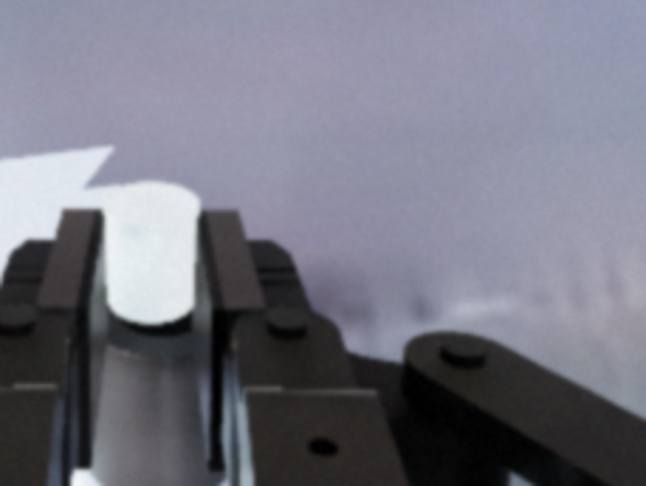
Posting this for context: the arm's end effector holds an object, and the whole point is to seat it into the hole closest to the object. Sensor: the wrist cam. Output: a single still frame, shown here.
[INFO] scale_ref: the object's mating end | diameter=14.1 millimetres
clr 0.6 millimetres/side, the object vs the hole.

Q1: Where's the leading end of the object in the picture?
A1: (151, 301)
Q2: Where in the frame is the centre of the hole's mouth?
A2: (161, 311)
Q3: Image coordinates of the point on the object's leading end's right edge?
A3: (195, 302)
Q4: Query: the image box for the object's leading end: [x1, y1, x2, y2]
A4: [107, 278, 195, 326]
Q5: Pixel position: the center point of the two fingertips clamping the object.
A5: (150, 286)
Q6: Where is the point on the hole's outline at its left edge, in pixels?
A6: (115, 310)
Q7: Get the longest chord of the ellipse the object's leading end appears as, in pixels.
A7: 88 px
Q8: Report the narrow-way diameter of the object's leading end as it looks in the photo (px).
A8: 48 px
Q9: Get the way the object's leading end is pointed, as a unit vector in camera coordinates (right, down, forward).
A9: [0.00, 0.94, 0.33]
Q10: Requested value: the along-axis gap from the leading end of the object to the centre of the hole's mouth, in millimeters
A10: 6.6 mm
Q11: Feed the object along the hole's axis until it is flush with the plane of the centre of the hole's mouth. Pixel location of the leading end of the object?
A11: (150, 338)
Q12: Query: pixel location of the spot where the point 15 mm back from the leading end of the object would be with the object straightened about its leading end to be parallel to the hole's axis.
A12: (152, 215)
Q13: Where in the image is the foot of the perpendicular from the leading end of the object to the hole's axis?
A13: (161, 276)
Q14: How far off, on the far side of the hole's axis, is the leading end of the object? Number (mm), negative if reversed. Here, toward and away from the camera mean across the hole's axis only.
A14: -8.2
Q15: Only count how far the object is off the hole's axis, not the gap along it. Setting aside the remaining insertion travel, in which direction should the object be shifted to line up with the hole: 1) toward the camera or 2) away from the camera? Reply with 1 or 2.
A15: 2
